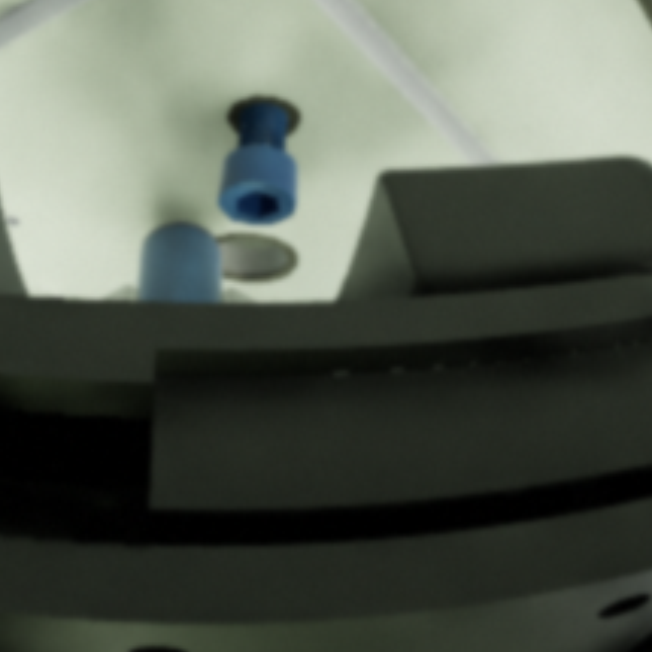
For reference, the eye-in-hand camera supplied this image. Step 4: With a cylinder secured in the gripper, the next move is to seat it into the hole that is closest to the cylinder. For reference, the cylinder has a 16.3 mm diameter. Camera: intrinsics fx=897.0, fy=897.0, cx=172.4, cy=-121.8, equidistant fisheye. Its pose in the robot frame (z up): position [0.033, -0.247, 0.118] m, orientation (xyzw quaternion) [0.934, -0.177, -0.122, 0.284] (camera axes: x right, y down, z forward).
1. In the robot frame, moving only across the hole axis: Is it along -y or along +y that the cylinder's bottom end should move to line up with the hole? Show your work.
Move right ≈ 14.3 mm, along [0.91, -0.42, 0.00]
Move to the far side ≈ 12.0 mm, along [-0.42, -0.91, 0.00]
y: 14.3 × -0.42 + 12.0 × -0.91 = -16.9 mm
=> -y
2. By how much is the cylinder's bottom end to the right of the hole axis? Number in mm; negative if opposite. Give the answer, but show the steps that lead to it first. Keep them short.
Leading end at (180, 253), hole at (248, 258)
Gap along the axis ≈ 7.6 mm
Pushed straight in, it lands at (184, 223)
Its miss has a component of 67.4 px left
Scale that way ≈ 4.7 px/mm
Offset = 67.4 / 4.7 = 14.3 mm
=> -14.3
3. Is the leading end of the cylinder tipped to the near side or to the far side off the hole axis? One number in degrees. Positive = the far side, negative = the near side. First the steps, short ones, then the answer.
If it were straight, the cylinder would be seen about 60° from end-on
It's seen about 33° from end-on
Its back end leans 60 - 33 = 27° to the near side, so its leading end points to the far side
=> +27
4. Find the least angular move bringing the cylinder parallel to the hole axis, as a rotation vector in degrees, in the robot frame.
[22, -16, 0]
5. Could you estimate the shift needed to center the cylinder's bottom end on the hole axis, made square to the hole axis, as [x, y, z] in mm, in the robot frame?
[7.9, -17.0, 0.0]
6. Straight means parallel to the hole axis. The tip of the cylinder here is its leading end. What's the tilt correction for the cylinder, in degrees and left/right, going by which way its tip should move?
5° right
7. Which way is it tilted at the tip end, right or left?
left
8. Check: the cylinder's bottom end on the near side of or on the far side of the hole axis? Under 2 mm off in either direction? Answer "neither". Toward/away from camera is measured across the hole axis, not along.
Near side
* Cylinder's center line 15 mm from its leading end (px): (179, 295)
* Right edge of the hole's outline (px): (287, 262)
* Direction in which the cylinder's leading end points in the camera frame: [0.02, -0.16, 0.99]
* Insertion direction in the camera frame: [0.13, -0.57, 0.81]
